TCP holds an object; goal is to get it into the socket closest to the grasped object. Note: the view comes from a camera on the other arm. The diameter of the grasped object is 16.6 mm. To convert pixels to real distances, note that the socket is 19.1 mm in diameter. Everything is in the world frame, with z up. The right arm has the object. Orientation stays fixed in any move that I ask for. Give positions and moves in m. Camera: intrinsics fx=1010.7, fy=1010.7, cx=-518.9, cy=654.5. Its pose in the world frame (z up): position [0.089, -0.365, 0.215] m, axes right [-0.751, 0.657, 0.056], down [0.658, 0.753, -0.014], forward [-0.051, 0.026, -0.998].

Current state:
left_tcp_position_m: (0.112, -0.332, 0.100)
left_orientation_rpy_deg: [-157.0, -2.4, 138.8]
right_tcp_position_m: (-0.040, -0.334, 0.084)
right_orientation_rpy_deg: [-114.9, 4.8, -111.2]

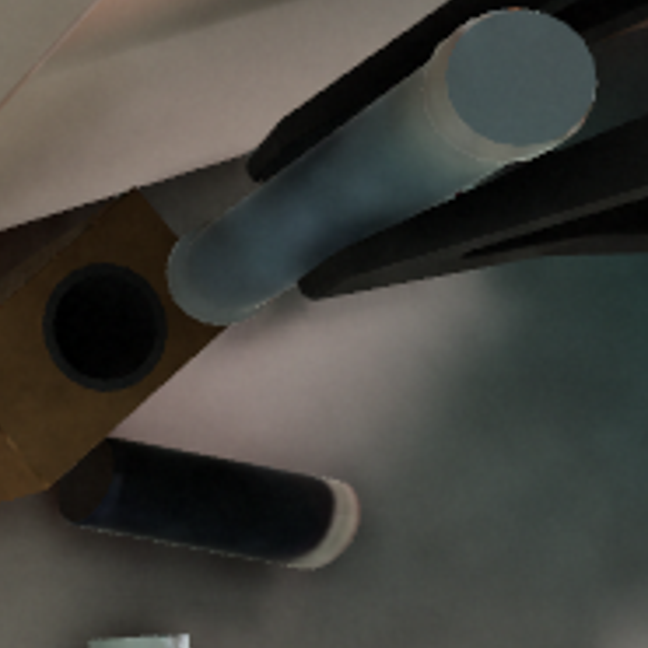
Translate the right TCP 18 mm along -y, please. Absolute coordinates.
(-0.040, -0.352, 0.084)
